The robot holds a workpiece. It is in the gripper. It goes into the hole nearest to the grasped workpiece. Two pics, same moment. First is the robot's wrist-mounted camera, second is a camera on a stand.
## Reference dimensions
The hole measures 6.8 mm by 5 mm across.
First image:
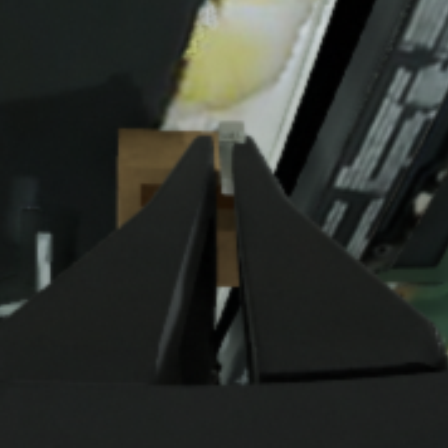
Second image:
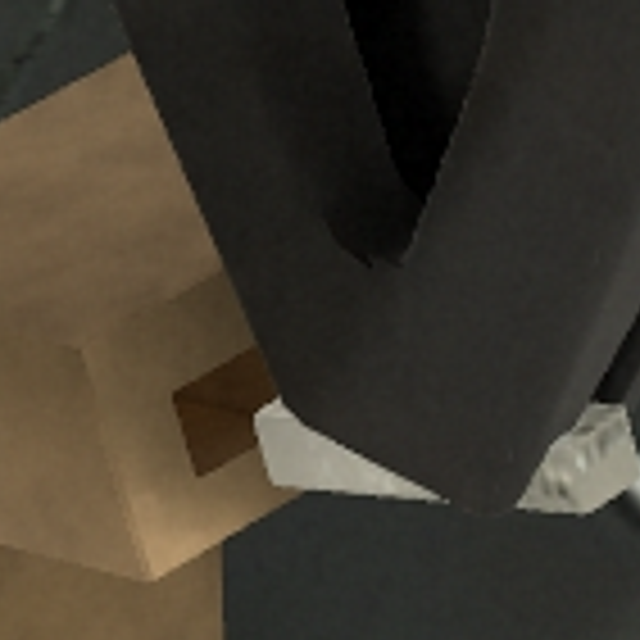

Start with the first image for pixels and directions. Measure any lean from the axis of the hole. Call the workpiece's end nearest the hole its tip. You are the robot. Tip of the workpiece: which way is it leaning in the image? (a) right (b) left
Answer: a
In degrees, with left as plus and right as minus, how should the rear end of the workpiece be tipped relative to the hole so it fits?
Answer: -9°
